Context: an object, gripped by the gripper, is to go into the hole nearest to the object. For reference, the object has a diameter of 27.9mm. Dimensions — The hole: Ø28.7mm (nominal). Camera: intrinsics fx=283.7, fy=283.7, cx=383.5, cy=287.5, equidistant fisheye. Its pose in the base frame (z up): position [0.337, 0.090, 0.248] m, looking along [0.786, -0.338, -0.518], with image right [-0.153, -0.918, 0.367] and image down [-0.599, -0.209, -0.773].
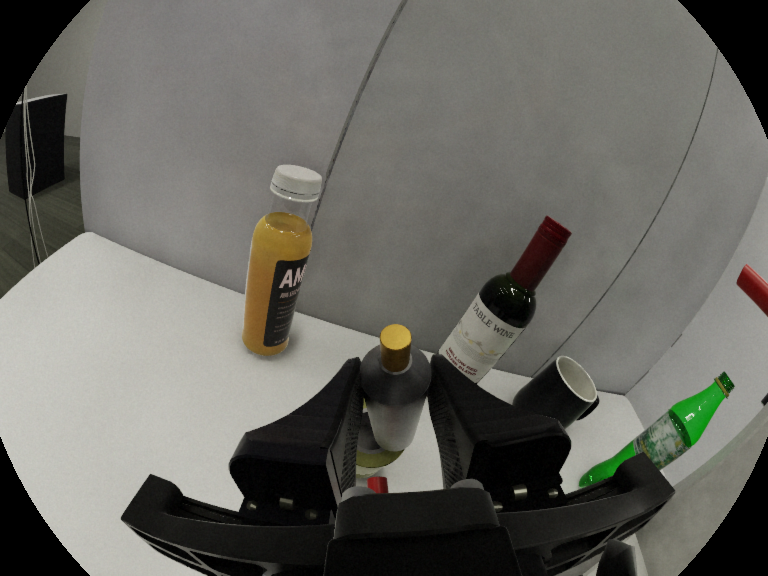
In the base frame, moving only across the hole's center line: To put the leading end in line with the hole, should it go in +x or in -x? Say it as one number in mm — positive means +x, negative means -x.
3.9
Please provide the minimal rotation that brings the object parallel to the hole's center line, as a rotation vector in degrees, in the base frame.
[12, -1, 3]
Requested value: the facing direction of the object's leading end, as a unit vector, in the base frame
[0.16, -0.42, -0.89]
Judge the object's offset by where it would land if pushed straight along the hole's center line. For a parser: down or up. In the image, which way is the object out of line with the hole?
down
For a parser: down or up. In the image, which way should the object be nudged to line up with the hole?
up
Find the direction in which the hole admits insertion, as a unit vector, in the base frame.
[0.20, -0.22, -0.96]
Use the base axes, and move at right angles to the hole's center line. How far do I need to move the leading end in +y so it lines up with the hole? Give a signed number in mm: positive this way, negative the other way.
14.9
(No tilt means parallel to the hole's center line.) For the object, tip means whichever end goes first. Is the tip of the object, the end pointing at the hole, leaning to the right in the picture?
Yes
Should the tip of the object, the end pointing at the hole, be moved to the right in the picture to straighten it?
No
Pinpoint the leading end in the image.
(394, 432)
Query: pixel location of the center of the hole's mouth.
(371, 430)
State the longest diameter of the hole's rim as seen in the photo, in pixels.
41 px
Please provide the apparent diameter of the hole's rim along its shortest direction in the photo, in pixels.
38 px
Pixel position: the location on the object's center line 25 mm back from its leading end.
(394, 423)
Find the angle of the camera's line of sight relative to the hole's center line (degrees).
16°
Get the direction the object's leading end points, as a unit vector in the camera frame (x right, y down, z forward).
[0.03, 0.68, 0.73]
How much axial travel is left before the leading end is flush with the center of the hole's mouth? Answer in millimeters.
Unclear from this far: probably 0 to 20 mm. A closer look would settle it.
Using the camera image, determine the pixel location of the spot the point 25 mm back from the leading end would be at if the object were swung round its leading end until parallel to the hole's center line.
(403, 423)
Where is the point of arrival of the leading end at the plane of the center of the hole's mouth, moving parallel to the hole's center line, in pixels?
(392, 434)
